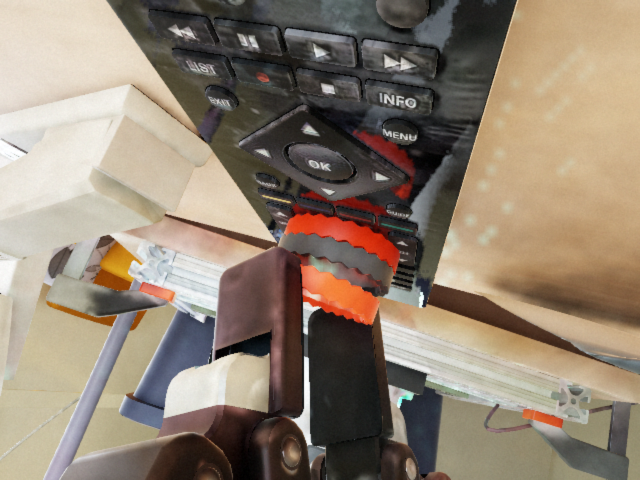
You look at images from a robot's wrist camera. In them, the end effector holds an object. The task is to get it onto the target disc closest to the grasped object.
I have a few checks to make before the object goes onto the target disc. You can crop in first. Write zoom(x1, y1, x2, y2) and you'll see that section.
zoom(210, 150, 450, 390)
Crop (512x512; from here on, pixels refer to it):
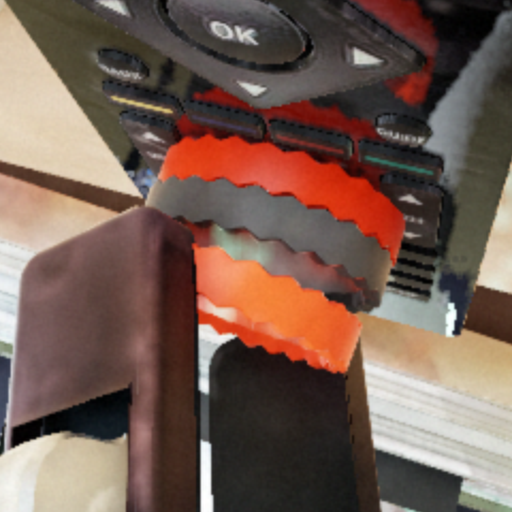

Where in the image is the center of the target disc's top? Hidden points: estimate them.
[256, 271]

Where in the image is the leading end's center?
[238, 275]

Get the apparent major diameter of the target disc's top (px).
253

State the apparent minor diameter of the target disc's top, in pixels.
56

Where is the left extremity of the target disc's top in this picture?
[134, 232]

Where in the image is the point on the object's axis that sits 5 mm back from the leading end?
[223, 312]

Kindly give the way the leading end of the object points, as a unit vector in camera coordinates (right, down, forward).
[0.37, -0.91, 0.21]

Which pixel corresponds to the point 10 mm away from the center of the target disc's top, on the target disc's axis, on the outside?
[232, 344]

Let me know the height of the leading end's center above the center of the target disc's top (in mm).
2

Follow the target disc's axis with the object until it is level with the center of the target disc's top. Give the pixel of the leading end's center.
[243, 257]

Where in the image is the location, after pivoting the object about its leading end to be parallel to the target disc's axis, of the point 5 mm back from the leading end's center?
[225, 313]

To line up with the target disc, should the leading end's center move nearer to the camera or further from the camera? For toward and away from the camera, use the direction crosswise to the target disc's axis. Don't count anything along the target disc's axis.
Further

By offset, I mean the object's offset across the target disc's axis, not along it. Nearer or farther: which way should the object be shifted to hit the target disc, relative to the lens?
Farther

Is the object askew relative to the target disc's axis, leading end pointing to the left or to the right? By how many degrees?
4 deg right

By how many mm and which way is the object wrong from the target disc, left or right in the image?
2 mm left

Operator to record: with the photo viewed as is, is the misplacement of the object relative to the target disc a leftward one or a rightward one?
Leftward

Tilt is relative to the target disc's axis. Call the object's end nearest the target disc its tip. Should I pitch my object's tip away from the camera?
Yes.
